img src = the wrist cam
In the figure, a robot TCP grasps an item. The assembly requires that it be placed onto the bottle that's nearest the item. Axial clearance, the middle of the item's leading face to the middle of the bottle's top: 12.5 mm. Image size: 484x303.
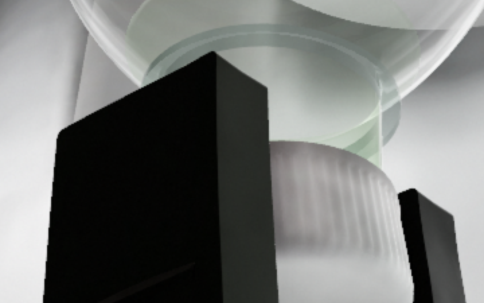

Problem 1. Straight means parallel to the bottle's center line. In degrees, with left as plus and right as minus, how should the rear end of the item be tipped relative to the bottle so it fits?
+8°

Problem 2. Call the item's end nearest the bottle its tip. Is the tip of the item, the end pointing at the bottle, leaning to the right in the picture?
No

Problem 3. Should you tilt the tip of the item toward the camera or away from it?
toward

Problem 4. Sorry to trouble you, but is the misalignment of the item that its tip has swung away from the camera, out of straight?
Yes

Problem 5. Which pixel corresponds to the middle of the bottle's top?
[268, 115]

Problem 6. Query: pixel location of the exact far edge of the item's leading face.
[260, 286]

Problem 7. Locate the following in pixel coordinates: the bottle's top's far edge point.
[264, 182]

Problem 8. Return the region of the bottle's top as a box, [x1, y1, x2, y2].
[137, 35, 399, 181]

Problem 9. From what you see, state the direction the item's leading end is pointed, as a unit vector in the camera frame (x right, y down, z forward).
[-0.05, -0.77, 0.64]

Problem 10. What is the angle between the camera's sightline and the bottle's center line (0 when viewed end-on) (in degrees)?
56

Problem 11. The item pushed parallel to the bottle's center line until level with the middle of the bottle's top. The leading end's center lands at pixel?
[267, 117]

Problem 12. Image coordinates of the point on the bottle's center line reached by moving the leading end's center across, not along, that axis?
[263, 218]
